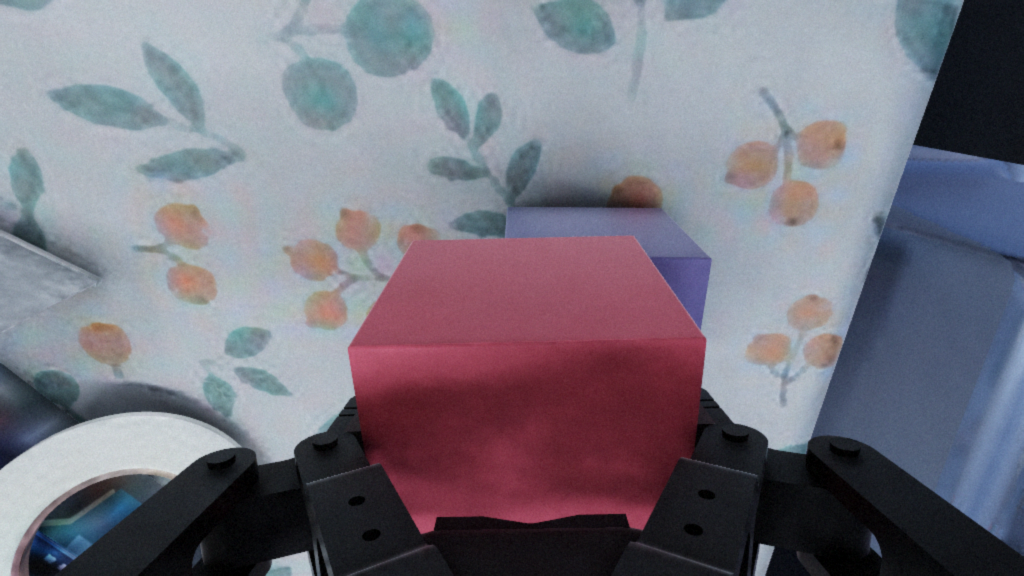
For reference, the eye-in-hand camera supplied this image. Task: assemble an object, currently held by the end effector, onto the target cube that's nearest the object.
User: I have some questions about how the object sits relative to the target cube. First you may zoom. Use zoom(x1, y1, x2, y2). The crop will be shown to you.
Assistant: zoom(180, 0, 740, 560)
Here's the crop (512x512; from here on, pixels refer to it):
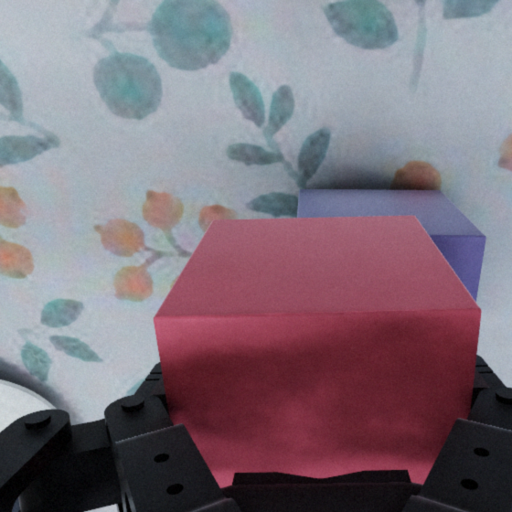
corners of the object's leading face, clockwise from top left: (212, 219), (416, 213), (406, 385), (229, 389)
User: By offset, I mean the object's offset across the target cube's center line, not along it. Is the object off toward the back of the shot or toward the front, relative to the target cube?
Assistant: Toward the front
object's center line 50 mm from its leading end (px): (318, 391)
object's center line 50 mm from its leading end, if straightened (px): (319, 391)
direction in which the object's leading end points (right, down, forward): [0.01, -0.37, 0.93]
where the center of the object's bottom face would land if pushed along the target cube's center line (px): (315, 295)
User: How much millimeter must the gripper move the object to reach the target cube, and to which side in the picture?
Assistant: 25.1 mm to the right
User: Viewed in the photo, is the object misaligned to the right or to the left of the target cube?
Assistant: Left
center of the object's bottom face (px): (315, 308)
